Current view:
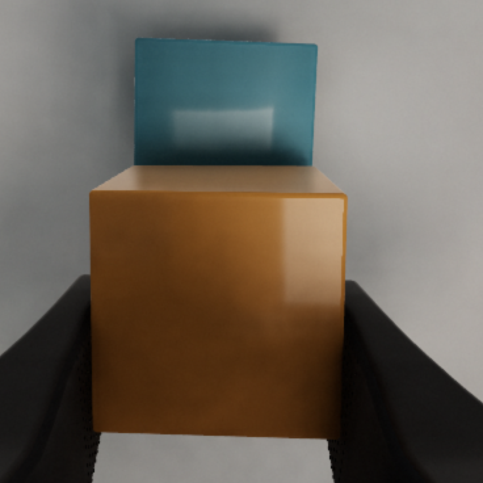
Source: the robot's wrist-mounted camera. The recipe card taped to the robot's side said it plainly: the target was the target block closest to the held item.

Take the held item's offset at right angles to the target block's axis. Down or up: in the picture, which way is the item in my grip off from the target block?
down
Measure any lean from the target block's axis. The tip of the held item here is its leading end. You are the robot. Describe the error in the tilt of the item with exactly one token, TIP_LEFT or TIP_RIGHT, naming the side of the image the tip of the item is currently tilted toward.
TIP_RIGHT
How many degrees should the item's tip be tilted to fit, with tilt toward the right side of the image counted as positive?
-8°
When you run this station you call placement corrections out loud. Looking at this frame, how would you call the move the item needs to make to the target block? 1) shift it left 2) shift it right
2
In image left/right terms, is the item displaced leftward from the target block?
Yes
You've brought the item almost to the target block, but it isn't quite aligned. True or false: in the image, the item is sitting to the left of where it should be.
True
